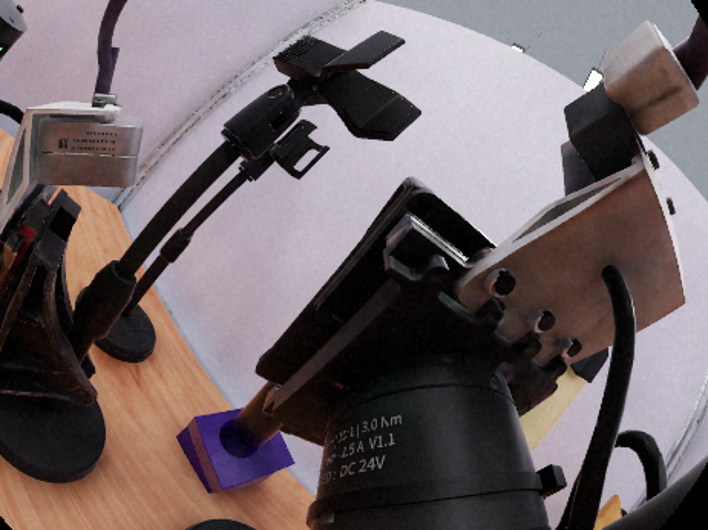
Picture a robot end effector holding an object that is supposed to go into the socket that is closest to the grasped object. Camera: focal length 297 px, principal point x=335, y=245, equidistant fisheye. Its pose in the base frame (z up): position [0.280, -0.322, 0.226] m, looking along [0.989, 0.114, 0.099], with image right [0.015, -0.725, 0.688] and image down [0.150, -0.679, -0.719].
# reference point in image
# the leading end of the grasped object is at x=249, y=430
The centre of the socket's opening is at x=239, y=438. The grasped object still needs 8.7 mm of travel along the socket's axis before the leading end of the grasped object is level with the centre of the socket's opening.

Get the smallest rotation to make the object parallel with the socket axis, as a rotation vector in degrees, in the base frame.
[3, -8, 2]

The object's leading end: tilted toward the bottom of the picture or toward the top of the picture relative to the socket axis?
down

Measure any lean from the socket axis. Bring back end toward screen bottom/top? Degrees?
Toward screen bottom, 9°

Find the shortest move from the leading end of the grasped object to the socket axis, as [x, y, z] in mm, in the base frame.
[-7.6, 0.9, -4.8]

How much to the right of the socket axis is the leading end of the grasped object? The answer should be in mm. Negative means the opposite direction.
5.0

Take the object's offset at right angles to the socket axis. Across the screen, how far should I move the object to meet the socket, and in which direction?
5.0 mm to the left

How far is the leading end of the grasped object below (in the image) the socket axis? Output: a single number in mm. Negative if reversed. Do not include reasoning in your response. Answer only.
-7.5

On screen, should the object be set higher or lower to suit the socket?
lower

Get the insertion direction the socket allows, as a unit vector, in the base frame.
[0.53, -0.01, -0.85]

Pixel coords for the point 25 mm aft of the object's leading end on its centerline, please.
x=260, y=420

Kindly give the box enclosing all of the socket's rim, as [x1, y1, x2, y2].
[219, 419, 259, 458]

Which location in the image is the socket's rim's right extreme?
x=259, y=444

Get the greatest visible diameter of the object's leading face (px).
39 px

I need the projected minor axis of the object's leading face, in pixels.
30 px

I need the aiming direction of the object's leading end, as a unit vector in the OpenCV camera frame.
[-0.57, 0.76, 0.31]

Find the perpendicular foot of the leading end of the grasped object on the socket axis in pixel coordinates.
x=242, y=436

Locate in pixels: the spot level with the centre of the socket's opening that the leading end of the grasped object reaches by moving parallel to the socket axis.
x=246, y=432

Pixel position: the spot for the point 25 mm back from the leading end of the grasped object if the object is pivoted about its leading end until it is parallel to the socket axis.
x=259, y=423
